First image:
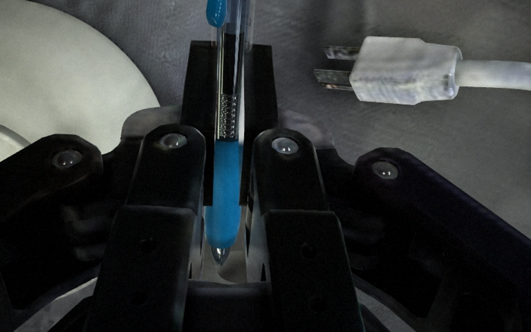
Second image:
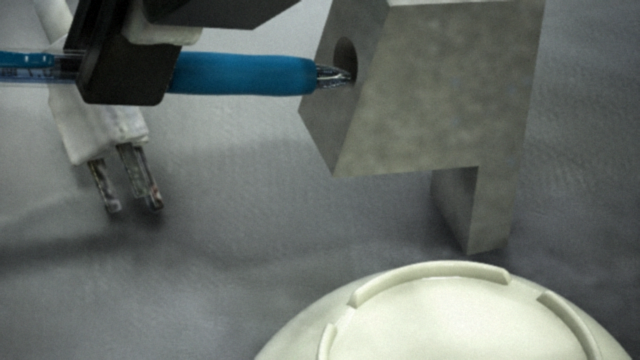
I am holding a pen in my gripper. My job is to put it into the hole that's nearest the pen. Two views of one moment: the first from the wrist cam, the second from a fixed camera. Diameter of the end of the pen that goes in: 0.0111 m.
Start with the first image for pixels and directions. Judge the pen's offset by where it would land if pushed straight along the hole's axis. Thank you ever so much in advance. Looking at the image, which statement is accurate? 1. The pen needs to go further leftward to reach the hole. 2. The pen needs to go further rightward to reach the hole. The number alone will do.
2

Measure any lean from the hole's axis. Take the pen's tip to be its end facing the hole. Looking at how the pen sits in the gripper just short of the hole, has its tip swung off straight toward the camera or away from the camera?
Its tip has swung 5° away from the camera.

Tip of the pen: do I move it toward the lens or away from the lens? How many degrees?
Toward the lens, 5°

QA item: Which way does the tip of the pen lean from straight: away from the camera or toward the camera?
The tip leans 5° away from the camera.
